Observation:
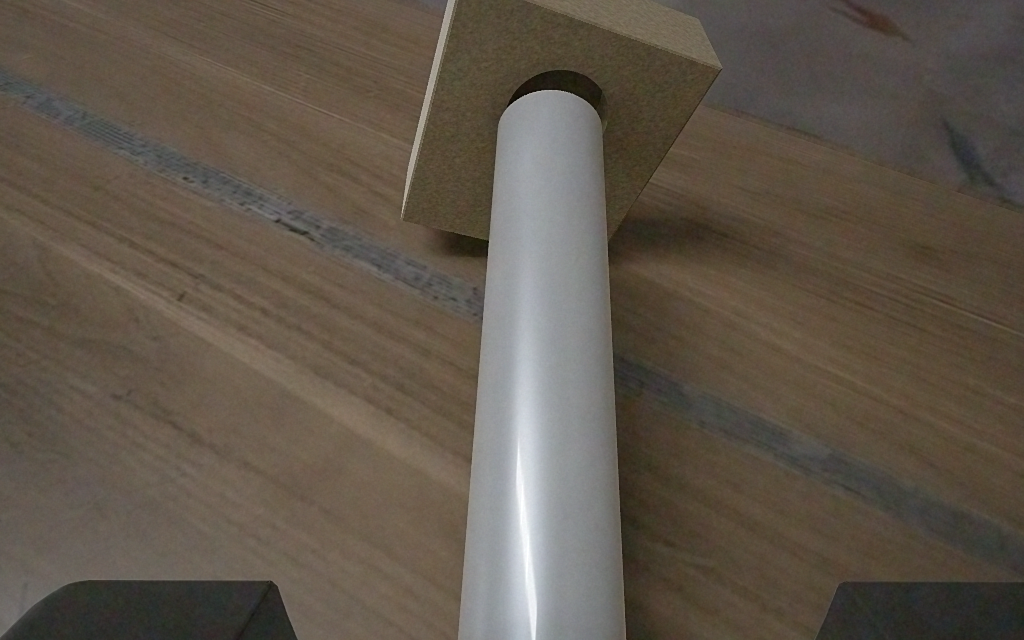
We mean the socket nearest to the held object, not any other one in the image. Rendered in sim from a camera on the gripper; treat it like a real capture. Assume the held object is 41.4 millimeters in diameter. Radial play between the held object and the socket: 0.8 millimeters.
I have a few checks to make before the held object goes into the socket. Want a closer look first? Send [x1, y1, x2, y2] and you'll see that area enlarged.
[250, 0, 880, 630]
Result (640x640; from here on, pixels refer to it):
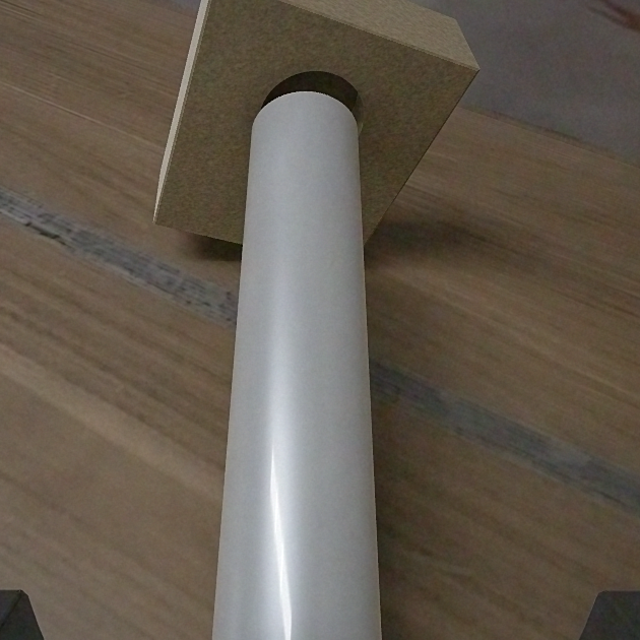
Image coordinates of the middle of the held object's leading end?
[304, 132]
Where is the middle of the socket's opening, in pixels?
[311, 121]
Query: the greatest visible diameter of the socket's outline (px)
106 px
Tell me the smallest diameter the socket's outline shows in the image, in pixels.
93 px
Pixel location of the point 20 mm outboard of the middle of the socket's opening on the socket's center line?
[315, 151]
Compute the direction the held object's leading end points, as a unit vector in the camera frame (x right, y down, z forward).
[0.04, -0.88, 0.48]
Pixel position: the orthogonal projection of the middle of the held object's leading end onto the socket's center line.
[313, 137]
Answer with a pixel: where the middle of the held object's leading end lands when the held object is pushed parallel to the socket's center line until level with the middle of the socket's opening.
[302, 116]
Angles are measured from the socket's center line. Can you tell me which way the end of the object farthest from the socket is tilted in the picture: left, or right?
Left
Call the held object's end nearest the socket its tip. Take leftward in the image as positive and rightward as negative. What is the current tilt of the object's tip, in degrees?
-5.3°
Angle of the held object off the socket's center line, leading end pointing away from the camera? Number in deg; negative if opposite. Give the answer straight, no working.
-8.4
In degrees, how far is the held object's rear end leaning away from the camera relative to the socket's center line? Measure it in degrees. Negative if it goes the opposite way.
+8.4
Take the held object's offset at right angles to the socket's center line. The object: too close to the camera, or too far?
Too close
